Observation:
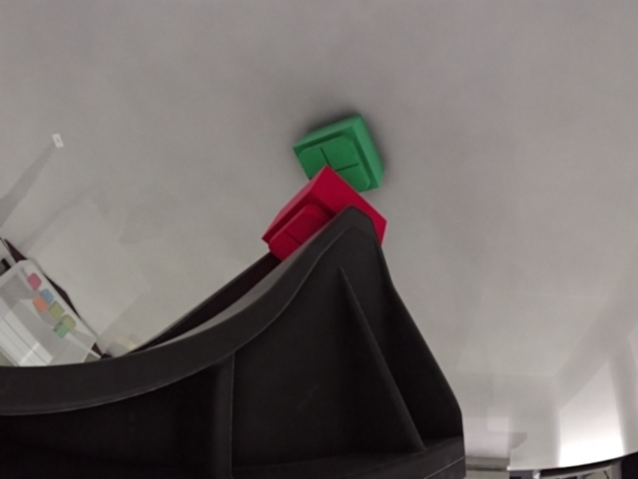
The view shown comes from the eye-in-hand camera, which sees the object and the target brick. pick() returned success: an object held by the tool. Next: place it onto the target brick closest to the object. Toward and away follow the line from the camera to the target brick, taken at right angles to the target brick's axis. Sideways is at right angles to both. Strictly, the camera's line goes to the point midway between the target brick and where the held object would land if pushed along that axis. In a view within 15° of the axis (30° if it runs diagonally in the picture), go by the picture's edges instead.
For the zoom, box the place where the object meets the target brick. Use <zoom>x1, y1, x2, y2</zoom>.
<zoom>270, 110, 440, 280</zoom>
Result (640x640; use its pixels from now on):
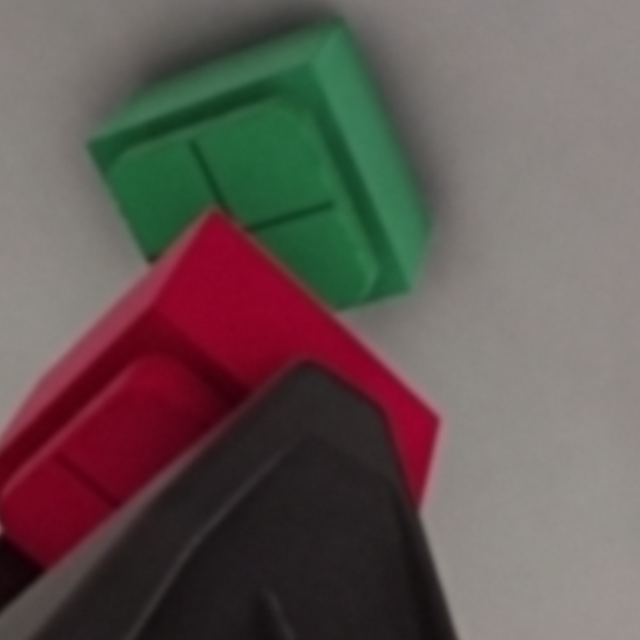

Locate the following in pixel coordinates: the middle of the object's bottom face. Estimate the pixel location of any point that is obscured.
(231, 397)

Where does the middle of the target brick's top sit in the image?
(236, 233)

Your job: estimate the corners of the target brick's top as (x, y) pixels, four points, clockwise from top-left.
(94, 170), (291, 101), (379, 300), (189, 349)

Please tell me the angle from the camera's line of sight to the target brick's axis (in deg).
31.3 degrees

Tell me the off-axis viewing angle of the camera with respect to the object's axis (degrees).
37.8 degrees

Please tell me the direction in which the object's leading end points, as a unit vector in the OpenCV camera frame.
[0.29, -0.61, 0.74]

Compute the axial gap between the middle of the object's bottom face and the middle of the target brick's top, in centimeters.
2.43 cm

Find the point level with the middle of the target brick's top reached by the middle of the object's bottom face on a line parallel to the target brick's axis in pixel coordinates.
(285, 287)

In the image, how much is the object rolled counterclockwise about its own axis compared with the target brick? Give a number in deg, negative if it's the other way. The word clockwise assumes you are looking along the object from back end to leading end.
23.9

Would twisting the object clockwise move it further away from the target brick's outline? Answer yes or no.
No

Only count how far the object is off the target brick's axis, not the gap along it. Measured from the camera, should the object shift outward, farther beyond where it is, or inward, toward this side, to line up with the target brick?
Inward

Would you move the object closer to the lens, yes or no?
Yes

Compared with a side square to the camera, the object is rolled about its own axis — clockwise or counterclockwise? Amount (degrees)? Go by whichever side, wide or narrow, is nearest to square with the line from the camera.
clockwise, 20.4 degrees
